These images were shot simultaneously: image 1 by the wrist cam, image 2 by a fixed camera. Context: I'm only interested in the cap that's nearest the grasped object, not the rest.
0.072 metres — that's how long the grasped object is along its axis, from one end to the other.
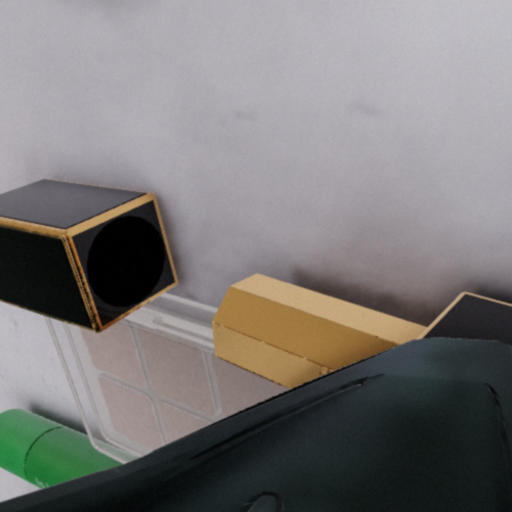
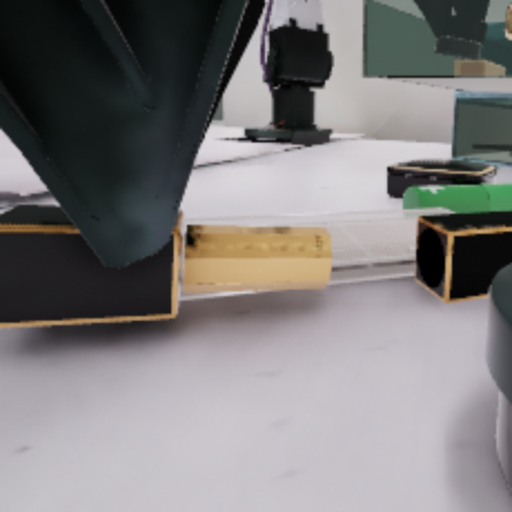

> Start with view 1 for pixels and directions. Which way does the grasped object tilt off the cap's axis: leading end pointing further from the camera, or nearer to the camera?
Further
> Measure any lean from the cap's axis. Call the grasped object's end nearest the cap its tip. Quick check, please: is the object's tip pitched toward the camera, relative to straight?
No
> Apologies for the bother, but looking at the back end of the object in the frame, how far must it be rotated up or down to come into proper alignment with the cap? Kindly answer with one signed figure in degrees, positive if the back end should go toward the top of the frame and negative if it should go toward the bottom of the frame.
+5°
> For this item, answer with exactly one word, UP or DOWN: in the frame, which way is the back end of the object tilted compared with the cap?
DOWN
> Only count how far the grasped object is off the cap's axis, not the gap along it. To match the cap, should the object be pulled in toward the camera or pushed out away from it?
Pulled in
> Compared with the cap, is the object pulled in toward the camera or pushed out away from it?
Pushed out
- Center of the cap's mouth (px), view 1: (128, 261)
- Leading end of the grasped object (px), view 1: (247, 320)
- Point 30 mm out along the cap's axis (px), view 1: (240, 286)
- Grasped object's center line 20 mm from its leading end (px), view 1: (336, 353)
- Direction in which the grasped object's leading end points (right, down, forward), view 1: [-0.82, -0.23, 0.52]
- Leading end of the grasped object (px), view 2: (324, 257)
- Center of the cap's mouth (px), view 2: (430, 257)
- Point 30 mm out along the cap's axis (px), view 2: (334, 267)
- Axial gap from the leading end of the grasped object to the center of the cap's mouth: 31.1 mm
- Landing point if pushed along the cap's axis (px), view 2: (422, 248)
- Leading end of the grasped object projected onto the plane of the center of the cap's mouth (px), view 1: (131, 290)
